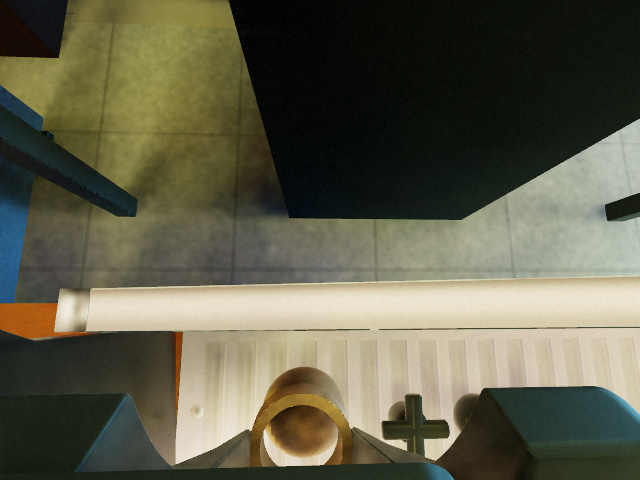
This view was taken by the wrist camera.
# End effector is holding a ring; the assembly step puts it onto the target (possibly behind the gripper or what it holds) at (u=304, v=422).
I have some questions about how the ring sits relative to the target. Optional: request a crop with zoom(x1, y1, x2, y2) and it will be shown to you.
zoom(230, 340, 370, 480)
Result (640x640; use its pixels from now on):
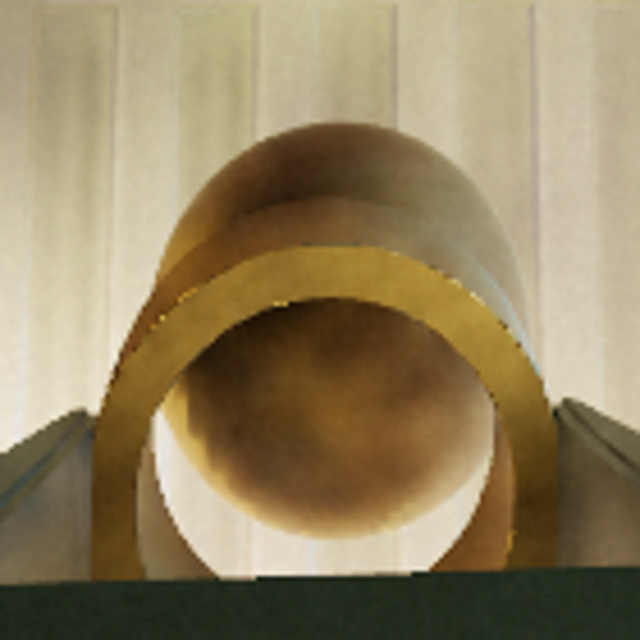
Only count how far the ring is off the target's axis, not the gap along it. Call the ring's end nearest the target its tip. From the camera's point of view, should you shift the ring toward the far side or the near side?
The near side
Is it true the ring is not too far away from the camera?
No
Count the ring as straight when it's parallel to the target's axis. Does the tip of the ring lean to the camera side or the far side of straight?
It leans to the camera side, by 3.2°.
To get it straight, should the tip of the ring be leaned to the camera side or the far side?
Lean it 3.2° to the far side.
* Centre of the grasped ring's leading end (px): (324, 426)
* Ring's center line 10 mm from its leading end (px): (325, 470)
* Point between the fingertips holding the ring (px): (314, 446)
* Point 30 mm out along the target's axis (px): (346, 493)
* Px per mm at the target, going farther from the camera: 11.3
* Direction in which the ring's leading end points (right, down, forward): [-0.06, 0.14, 0.99]
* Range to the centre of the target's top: 17.6 cm
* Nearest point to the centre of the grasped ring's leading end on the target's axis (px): (341, 385)
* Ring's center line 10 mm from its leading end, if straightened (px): (325, 463)
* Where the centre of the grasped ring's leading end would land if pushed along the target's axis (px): (324, 417)
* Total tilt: 3.2 degrees
